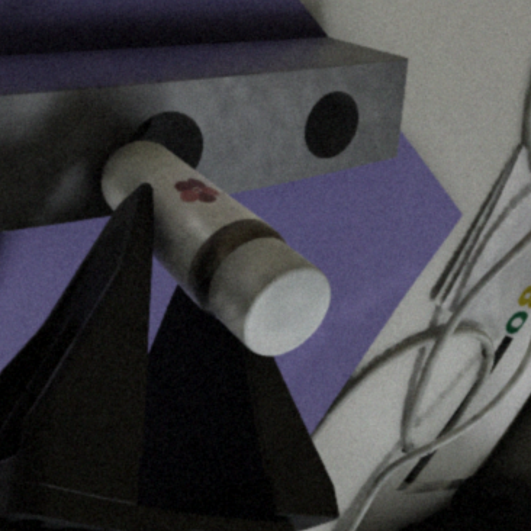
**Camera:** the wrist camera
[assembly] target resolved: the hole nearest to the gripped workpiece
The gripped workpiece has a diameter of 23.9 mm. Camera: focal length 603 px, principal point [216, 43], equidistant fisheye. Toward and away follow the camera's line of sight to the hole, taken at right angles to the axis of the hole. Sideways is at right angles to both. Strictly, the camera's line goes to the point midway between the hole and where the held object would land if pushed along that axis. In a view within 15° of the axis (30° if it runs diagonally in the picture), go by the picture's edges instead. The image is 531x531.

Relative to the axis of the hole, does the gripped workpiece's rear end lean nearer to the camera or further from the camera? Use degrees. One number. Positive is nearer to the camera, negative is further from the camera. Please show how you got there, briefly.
Leading end at [136, 176]
50 mm back along its center line: [219, 252]
If it were straight, that would be at [219, 253]
The difference has a component of 0.7 px nearer to the camera
At about 3.23 px/mm, that's 0.7 / 3.23 = 0.2 mm
Its rear end leans asin(0.2 / 50) = 0° that way
=> 0
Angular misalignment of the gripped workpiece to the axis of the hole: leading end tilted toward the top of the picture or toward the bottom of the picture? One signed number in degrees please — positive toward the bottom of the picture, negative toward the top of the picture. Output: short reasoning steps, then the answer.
Leading end at [136, 176]
50 mm back along its center line: [219, 252]
If it were straight, that would be at [219, 253]
The difference has a component of 1.0 px toward the top of the picture
At about 4.33 px/mm, that's 1.0 / 4.33 = 0.2 mm
Its rear end leans asin(0.2 / 50) = 0° that way
=> 0
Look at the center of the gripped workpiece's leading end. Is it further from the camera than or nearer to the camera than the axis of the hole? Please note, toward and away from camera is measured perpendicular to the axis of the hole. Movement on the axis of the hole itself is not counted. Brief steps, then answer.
Leading end at [136, 176], hole at [166, 151]
Gap along the axis ≈ 0.7 mm
Pushed straight in, it lands at [135, 175]
Its miss has a component of 7.0 px nearer to the camera
Scale that way ≈ 2.84 px/mm
Offset = 7.0 / 2.84 = 2.5 mm
=> nearer
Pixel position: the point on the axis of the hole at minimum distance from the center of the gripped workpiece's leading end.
[167, 151]
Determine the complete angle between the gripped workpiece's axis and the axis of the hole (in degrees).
0
